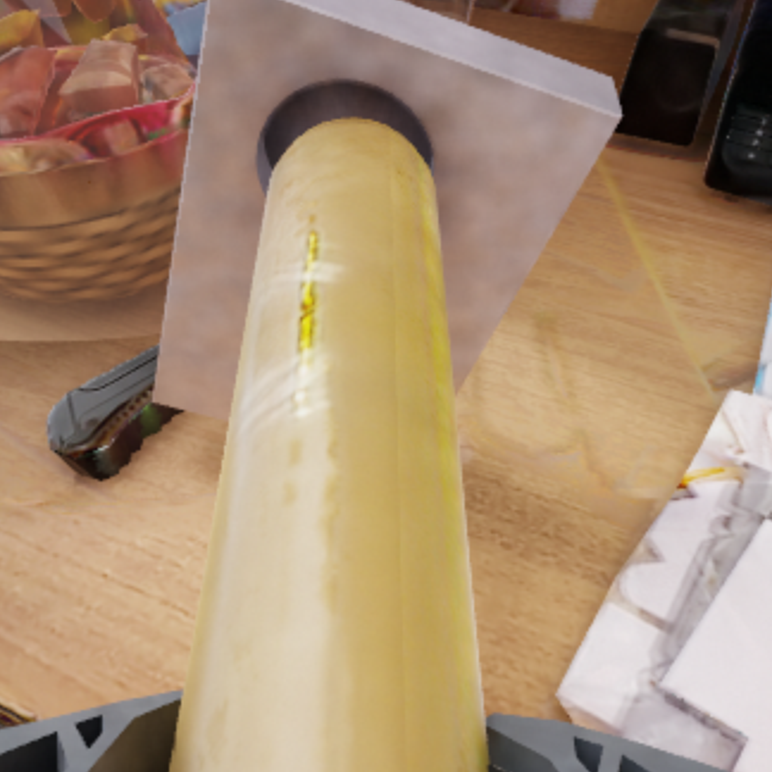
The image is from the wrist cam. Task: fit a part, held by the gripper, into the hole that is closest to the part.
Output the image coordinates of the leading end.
[352, 195]
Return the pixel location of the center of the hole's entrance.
[344, 170]
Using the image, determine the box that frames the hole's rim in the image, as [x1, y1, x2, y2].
[256, 79, 433, 246]
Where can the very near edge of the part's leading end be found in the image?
[363, 118]
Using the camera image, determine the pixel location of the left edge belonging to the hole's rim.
[256, 155]
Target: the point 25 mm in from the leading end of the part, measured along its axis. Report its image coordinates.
[349, 250]
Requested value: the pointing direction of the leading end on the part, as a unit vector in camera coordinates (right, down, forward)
[0.03, -0.77, 0.64]
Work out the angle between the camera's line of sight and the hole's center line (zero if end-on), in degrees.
31
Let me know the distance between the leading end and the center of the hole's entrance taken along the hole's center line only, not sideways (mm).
7
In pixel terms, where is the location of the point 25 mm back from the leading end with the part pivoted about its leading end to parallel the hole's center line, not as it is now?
[344, 253]
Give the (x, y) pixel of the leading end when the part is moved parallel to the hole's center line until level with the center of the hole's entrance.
[354, 181]
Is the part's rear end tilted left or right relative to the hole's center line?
Right
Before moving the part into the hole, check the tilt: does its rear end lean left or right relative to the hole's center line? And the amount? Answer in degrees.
3 degrees right
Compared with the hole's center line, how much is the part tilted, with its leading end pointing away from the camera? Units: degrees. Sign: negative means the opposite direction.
2
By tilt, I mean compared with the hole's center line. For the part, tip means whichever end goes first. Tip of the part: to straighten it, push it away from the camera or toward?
Toward
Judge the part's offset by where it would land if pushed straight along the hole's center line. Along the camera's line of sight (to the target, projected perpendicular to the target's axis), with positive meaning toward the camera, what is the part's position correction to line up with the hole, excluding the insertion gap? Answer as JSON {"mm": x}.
{"mm": 3}
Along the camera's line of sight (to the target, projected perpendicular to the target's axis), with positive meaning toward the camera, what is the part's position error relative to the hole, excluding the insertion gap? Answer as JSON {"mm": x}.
{"mm": -3}
